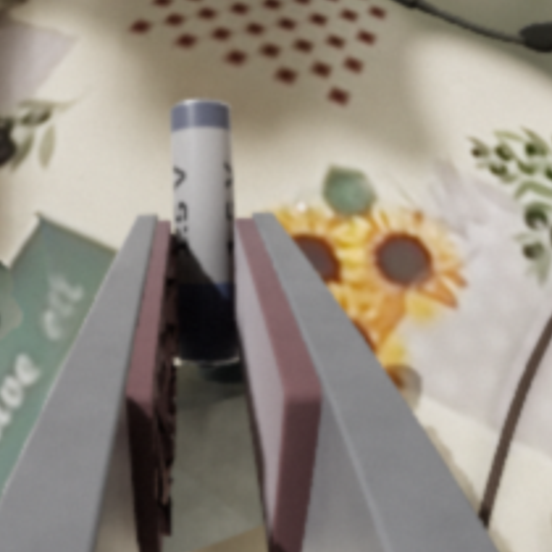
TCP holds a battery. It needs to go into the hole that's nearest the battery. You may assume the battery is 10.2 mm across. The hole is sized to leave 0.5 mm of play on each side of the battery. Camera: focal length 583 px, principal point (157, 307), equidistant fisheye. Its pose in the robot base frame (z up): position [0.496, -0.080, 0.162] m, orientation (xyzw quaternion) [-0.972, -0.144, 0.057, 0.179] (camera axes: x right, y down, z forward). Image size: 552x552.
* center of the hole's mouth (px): (229, 372)
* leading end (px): (208, 368)
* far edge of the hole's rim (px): (229, 363)
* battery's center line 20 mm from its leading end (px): (205, 247)
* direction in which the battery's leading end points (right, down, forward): [0.03, 1.00, 0.05]
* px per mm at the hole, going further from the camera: 1.8
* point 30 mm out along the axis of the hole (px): (227, 192)
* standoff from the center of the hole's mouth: 1.2 mm
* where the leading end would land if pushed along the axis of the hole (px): (209, 375)
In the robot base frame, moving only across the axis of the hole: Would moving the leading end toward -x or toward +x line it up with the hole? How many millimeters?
3.2 mm +x
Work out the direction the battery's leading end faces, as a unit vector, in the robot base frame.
[0.28, -0.86, -0.42]
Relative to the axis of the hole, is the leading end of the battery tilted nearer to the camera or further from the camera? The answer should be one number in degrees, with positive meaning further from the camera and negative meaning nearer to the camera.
-8
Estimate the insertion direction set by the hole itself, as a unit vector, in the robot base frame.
[0.26, -0.80, -0.54]
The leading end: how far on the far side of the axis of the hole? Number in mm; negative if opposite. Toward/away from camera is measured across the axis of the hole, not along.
-1.3
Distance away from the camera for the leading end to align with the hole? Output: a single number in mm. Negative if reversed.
1.3
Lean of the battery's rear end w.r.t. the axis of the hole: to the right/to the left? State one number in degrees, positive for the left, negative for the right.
1
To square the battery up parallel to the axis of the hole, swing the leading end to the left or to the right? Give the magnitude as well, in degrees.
1 degree left
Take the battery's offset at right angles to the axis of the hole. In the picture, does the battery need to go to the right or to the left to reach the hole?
It needs to go to the right.
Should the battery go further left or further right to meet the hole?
right
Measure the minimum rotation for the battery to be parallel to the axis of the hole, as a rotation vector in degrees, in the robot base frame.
[7, 3, 0]
